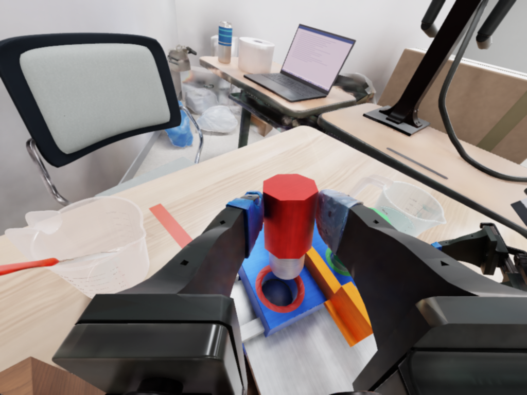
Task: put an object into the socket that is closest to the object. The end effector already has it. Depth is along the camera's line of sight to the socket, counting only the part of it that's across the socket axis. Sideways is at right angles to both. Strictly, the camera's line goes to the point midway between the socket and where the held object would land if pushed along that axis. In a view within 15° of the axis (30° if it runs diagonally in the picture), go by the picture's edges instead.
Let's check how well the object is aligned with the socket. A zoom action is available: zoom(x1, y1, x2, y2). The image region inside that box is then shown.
zoom(210, 150, 410, 350)
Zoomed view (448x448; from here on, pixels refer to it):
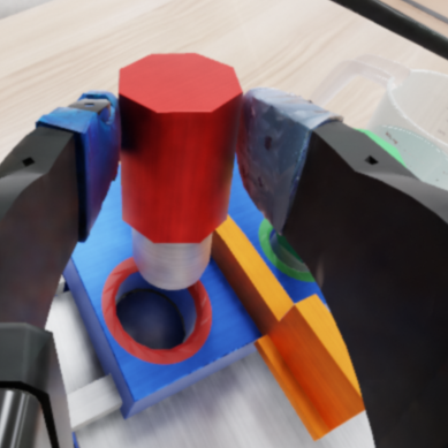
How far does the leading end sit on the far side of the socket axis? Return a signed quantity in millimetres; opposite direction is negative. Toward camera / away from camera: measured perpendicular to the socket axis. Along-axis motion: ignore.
11.3
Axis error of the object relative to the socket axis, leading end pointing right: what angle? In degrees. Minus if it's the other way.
14
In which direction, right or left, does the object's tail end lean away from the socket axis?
Left
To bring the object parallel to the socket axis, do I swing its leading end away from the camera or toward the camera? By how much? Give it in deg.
Away, 5°
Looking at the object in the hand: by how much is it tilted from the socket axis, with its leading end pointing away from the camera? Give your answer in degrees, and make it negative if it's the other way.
-5
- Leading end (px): (170,262)
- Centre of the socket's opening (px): (157,304)
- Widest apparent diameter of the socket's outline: 92 px
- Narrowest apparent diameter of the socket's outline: 80 px
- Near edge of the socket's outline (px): (139,344)
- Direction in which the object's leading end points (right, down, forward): [0.03, 0.84, 0.53]
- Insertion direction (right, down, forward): [-0.16, 0.73, 0.67]
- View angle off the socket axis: 28°
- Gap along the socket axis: 5.4 mm
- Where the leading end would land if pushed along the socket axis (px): (166,270)
